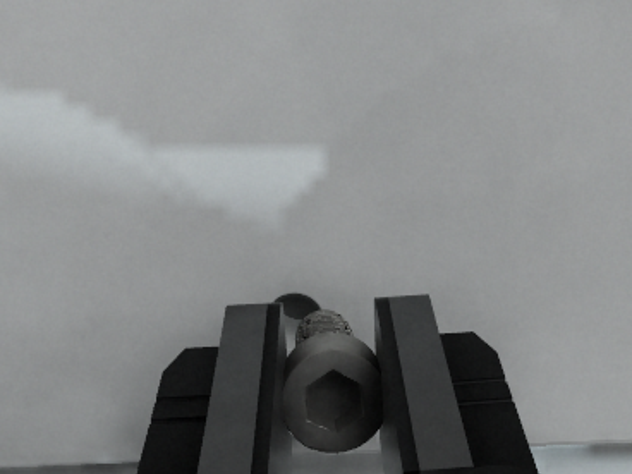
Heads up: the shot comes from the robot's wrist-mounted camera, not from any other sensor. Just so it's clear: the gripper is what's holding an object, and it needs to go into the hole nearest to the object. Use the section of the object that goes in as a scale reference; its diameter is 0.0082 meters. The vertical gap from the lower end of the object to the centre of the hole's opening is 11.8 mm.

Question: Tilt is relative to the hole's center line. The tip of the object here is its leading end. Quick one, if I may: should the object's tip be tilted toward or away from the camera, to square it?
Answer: Toward
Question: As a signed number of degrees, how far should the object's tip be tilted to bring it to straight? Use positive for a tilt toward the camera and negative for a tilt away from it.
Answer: +6°
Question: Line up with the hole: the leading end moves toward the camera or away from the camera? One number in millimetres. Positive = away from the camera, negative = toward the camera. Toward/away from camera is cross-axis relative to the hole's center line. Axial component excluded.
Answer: 2.7
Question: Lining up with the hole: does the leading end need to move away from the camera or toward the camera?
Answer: away
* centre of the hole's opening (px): [294, 322]
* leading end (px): [324, 337]
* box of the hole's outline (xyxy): [265, 294, 323, 349]
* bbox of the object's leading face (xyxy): [295, 309, 352, 365]
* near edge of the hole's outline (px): [298, 294]
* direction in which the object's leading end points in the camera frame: [-0.10, -0.13, 0.99]
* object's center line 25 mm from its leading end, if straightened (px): [314, 410]
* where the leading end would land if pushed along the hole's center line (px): [327, 310]
